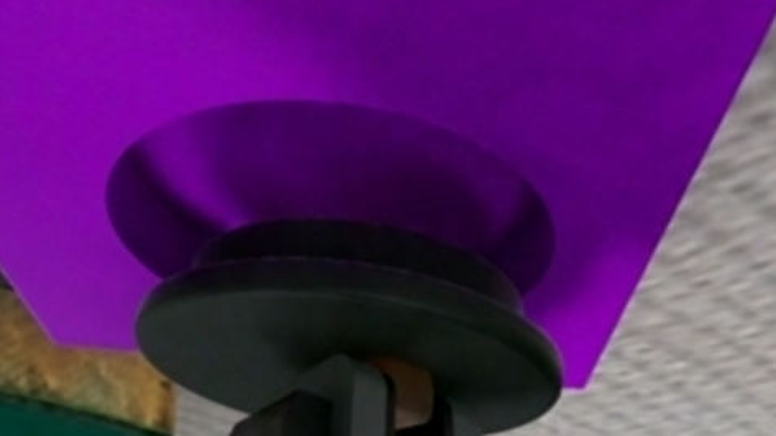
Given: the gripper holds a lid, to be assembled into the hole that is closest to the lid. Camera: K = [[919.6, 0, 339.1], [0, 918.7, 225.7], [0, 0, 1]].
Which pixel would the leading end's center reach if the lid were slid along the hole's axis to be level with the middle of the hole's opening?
(358, 272)

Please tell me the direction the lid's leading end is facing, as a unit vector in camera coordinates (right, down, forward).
[0.13, -0.88, 0.46]

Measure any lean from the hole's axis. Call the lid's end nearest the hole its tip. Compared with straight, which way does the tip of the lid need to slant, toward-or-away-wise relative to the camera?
Away from the camera

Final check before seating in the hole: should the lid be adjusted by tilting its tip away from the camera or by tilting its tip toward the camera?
It should be adjusted by tilting its tip 3° away from the camera.

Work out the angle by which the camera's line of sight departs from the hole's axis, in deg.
60

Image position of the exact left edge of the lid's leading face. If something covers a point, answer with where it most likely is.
(192, 273)

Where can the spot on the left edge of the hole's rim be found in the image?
(108, 215)

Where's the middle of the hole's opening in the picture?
(327, 241)

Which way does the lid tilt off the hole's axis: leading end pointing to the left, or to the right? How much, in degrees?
1° right

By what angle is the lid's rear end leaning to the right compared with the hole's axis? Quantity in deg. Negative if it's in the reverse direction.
-1

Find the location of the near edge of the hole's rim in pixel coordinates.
(340, 102)

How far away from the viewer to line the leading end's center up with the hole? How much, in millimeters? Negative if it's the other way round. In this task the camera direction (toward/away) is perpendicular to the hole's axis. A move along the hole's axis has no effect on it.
-8

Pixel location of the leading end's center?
(355, 297)

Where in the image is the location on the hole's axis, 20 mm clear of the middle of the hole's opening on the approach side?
(310, 374)
